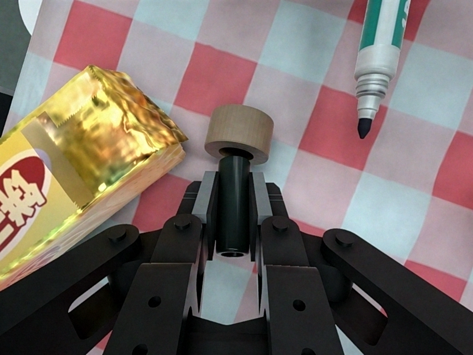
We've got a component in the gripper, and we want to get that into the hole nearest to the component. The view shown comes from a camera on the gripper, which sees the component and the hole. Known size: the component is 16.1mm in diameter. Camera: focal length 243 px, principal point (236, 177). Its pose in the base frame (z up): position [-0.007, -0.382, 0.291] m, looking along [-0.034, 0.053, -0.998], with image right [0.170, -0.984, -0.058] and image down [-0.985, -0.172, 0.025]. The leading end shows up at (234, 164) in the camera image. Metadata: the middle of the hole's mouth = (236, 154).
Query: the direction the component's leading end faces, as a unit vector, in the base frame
[0.85, 0.16, -0.50]

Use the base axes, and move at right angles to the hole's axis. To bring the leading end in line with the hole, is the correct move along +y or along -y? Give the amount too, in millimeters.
+y, 0.1 mm

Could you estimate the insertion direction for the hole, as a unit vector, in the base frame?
[0.96, 0.00, -0.27]

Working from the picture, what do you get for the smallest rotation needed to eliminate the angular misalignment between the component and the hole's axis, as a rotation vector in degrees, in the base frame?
[-3, -14, -9]

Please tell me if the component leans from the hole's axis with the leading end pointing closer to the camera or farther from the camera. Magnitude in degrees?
Farther, 15°

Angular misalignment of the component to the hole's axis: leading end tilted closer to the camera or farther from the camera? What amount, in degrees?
Farther, 15°

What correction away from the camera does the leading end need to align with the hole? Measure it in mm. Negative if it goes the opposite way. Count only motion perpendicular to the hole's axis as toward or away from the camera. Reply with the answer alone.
-0.2

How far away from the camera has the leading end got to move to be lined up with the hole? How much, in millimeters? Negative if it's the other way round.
-0.2
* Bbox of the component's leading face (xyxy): [218, 155, 250, 172]
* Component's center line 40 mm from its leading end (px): (232, 245)
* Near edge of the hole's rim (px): (237, 148)
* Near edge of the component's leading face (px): (235, 155)
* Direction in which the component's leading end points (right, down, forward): [0.02, -0.88, 0.48]
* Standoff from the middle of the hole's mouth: 5.1 mm
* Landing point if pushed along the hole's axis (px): (236, 154)
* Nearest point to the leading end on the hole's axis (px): (234, 163)
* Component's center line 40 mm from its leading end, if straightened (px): (218, 246)
